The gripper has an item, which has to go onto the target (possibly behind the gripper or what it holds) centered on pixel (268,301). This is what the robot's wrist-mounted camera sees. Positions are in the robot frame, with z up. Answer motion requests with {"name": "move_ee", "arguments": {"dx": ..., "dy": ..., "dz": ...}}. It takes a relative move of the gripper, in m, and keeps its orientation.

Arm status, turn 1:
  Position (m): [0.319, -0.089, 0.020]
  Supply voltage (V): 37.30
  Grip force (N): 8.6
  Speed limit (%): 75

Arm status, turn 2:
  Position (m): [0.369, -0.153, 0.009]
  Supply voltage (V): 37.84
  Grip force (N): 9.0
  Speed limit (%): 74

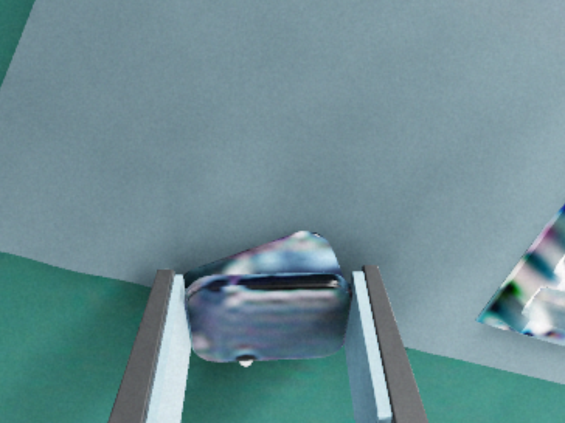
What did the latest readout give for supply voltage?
37.84 V
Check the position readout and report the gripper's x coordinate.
0.369 m
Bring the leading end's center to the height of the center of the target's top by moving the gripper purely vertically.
{"name": "move_ee", "arguments": {"dx": 0.000, "dy": 0.000, "dz": -0.004}}
